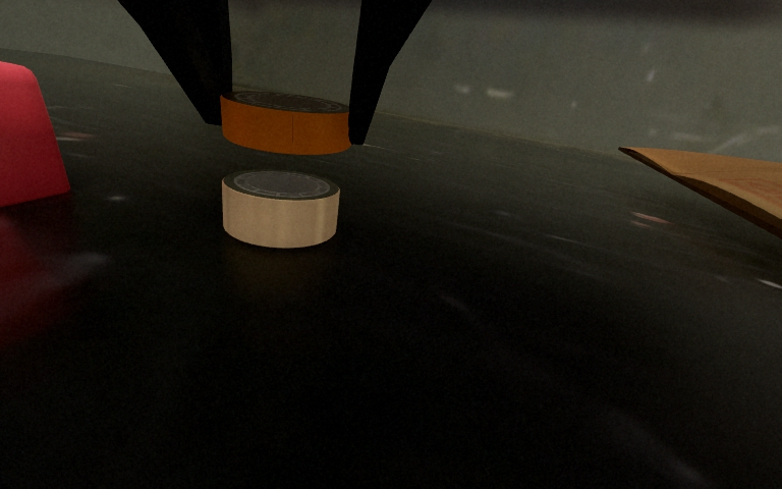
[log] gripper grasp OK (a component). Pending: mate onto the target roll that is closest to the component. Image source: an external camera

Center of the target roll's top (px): [283, 183]
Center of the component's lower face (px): [289, 138]
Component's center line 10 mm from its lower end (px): [290, 108]
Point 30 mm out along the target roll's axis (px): [286, 97]
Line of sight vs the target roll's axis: 74.8°
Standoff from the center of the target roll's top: 17.1 mm
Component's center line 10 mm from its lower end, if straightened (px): [291, 108]
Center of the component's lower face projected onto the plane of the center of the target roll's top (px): [287, 186]
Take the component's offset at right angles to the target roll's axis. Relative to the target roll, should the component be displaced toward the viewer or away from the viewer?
Away from the viewer
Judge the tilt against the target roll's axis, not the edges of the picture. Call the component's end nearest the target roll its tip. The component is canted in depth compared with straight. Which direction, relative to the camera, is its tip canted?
Away from the camera
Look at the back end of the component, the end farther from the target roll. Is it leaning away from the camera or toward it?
Toward it
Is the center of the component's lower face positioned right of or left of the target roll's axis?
Right
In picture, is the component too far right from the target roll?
Yes
